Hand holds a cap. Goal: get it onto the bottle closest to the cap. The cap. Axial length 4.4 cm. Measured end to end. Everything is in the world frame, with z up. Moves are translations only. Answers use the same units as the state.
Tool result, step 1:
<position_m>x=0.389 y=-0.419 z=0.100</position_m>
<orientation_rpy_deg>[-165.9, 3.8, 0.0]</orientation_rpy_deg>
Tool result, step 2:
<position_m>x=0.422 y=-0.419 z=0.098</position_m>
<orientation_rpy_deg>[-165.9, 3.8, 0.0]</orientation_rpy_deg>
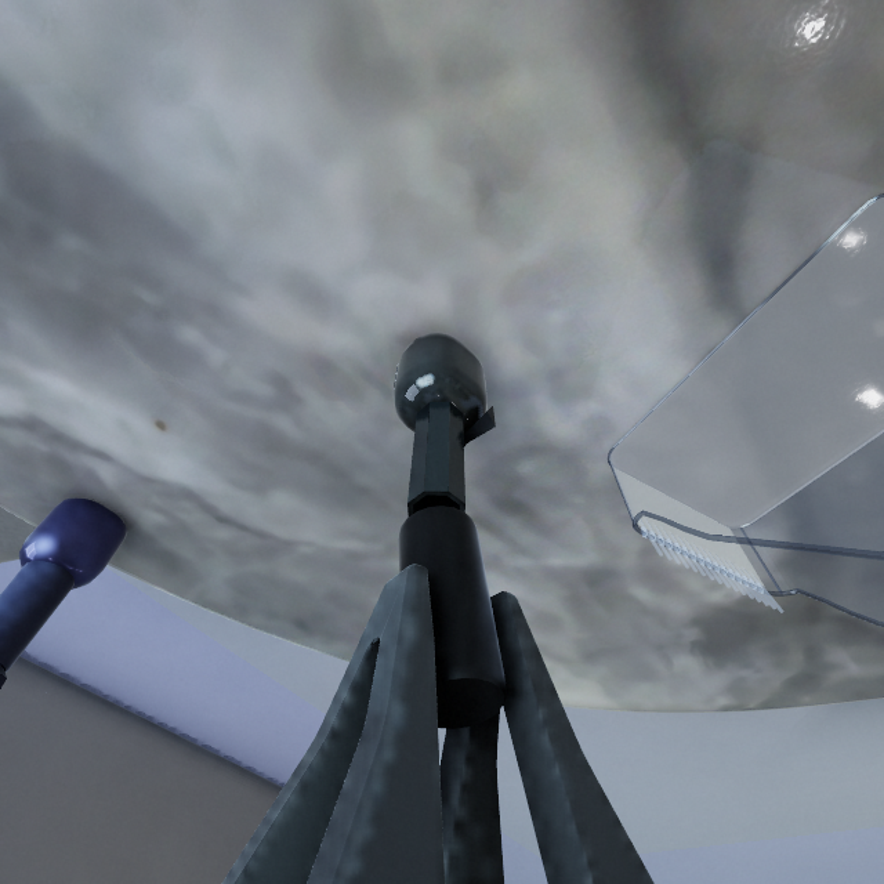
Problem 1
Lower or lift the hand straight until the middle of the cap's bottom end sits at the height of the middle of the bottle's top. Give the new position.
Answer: x=0.422 y=-0.419 z=0.094

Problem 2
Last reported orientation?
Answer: [-165.9, 3.8, 0.0]
